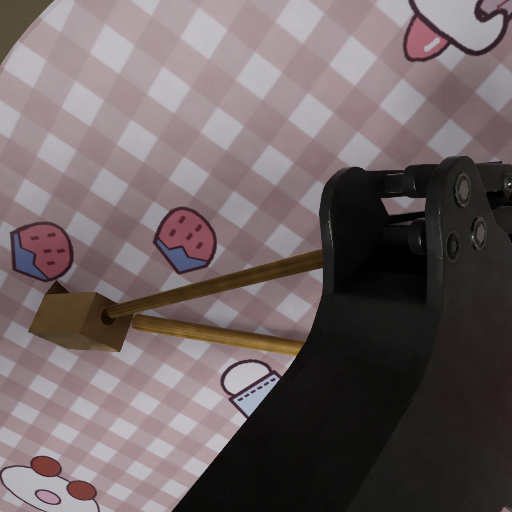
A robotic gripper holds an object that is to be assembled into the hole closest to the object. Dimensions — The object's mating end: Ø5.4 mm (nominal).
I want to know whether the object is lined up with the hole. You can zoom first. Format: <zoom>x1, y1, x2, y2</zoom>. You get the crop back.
<zoom>70, 260, 170, 360</zoom>
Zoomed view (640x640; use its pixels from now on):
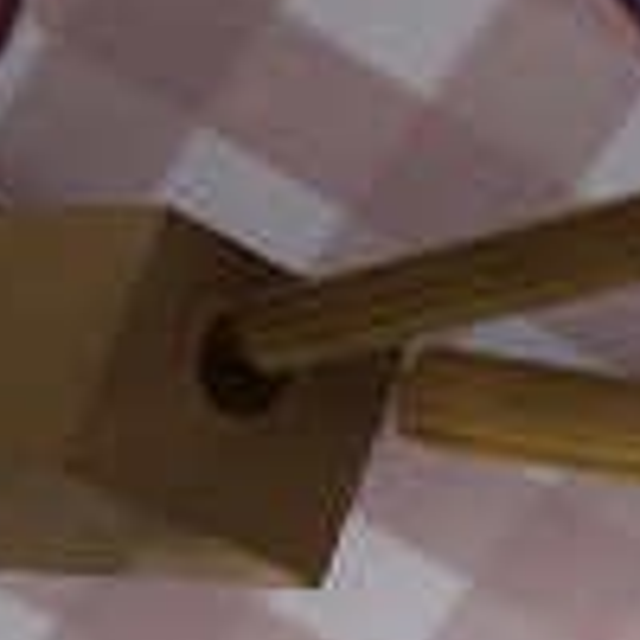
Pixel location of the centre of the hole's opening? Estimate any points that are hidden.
[247, 363]
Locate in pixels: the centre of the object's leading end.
[255, 336]
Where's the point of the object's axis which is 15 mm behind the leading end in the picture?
[444, 287]
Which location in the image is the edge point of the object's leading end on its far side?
[282, 338]
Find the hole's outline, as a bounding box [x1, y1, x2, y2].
[196, 303, 296, 422]
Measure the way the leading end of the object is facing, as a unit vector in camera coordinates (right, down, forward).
[-0.89, 0.24, 0.38]
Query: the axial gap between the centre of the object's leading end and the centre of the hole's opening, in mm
2.0 mm
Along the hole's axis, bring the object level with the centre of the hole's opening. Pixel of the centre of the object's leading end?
[237, 336]
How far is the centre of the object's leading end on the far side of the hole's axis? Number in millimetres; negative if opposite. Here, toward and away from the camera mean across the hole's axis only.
-0.8
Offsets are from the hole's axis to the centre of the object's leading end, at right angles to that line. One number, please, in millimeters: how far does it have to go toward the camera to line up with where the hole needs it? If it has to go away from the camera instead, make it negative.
-0.8 mm
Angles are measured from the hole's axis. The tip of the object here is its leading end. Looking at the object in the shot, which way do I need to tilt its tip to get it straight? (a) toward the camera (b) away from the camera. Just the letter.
b
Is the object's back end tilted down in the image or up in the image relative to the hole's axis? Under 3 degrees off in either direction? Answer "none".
Up
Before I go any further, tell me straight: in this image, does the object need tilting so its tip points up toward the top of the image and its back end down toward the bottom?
Yes
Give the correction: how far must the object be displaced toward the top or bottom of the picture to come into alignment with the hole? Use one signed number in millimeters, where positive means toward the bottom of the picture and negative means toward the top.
+1.7 mm
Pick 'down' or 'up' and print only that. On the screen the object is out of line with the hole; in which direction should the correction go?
down
